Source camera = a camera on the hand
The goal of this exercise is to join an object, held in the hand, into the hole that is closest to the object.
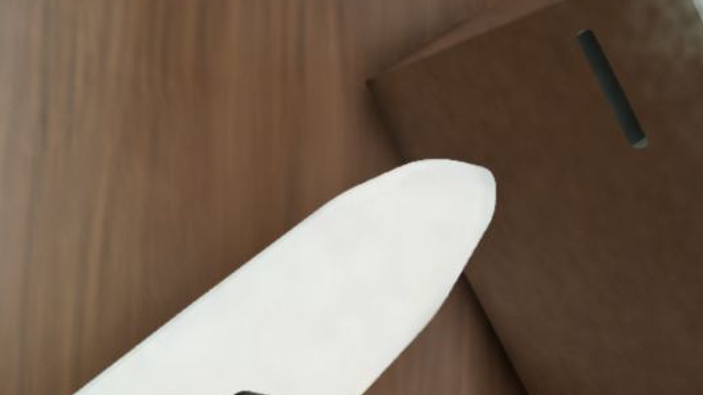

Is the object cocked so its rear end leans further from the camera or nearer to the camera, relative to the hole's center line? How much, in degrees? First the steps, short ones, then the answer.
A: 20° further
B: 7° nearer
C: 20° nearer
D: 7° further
If it were straight, the object would be seen about 55° from end-on
It's seen about 48° from end-on
Its rear end leans 55 - 48 = 7° nearer to the camera, so its leading end points further from the camera
Answer: B
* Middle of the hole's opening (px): (612, 89)
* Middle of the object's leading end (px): (491, 176)
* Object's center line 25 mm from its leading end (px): (383, 258)
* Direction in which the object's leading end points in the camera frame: [0.75, -0.53, 0.39]
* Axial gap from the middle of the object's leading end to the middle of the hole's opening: 27.0 mm
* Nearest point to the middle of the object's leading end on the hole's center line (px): (491, 172)
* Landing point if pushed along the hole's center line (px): (612, 94)
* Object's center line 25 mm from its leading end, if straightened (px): (370, 259)
